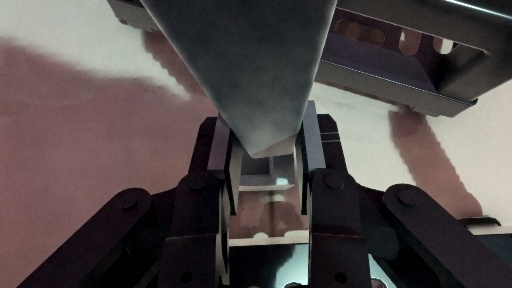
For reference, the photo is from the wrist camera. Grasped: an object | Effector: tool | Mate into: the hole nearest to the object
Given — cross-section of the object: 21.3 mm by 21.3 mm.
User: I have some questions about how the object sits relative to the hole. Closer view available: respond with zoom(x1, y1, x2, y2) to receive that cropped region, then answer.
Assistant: zoom(180, 60, 320, 200)
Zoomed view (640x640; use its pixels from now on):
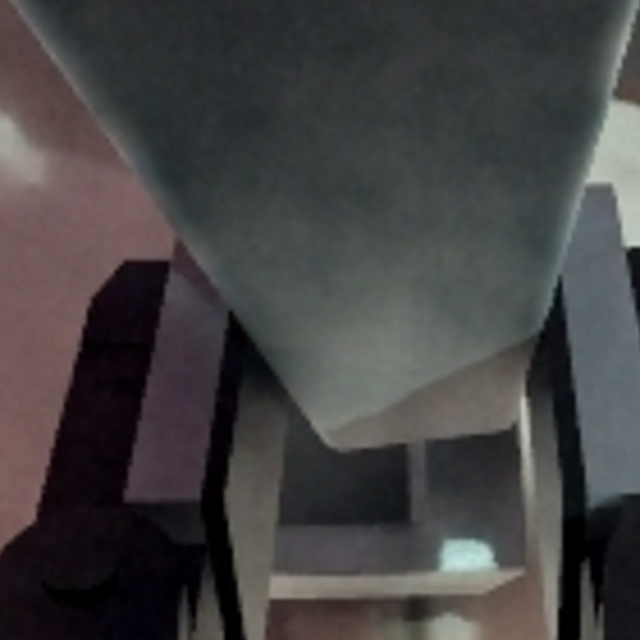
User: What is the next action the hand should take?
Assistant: Tilt the object's top 5.1 degrees right, pivoting on its lower end. Turn it 5.2 degrees clockwise, as seen from its top. Shift the object 9.0 mm left and 7.7 mm toward the bottom of the picture. Then push it straight in.
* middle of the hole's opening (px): (325, 426)
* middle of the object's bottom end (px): (410, 343)
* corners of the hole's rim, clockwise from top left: (225, 331), (421, 327), (428, 523), (227, 527)
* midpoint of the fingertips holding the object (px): (401, 330)
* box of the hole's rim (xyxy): [225, 327, 428, 527]
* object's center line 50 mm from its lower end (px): (392, 237)
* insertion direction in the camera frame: [-0.02, 0.18, 0.98]
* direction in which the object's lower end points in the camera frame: [0.06, 0.14, 0.99]
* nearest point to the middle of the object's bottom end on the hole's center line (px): (326, 413)
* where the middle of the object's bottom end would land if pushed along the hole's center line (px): (405, 359)
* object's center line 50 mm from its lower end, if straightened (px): (448, 217)
